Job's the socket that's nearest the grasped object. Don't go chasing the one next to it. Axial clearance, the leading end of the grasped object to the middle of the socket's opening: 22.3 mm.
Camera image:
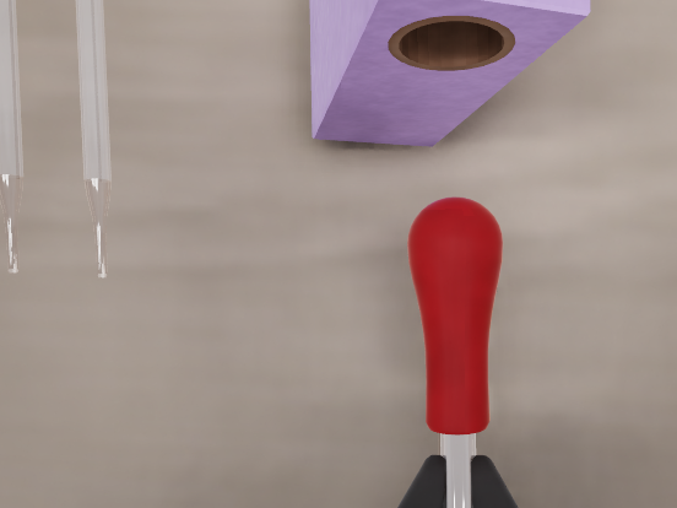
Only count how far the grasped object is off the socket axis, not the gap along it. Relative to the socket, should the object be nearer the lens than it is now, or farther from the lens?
Nearer
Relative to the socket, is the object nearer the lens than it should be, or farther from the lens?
Farther
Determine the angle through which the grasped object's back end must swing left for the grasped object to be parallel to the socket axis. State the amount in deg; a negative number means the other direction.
-0.4
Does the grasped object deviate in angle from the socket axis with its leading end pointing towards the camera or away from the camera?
towards
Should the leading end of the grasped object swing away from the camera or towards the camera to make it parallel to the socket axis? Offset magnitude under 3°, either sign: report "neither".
away
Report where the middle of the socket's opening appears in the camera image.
[451, 46]
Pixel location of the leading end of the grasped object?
[454, 196]
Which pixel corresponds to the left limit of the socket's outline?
[398, 48]
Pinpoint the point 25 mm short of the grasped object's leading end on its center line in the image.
[456, 350]
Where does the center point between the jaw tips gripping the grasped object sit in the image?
[458, 482]
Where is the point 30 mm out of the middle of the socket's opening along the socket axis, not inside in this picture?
[456, 241]
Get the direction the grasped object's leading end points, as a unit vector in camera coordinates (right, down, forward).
[-0.02, -1.00, -0.10]
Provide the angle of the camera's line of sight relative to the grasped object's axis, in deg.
86.1
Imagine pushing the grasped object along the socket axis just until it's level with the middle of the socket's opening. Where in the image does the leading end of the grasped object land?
[451, 58]
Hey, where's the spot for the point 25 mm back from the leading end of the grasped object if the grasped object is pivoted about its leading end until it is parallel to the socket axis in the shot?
[457, 353]
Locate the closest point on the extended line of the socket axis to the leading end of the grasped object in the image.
[454, 191]
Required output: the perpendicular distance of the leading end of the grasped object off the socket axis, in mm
4.7
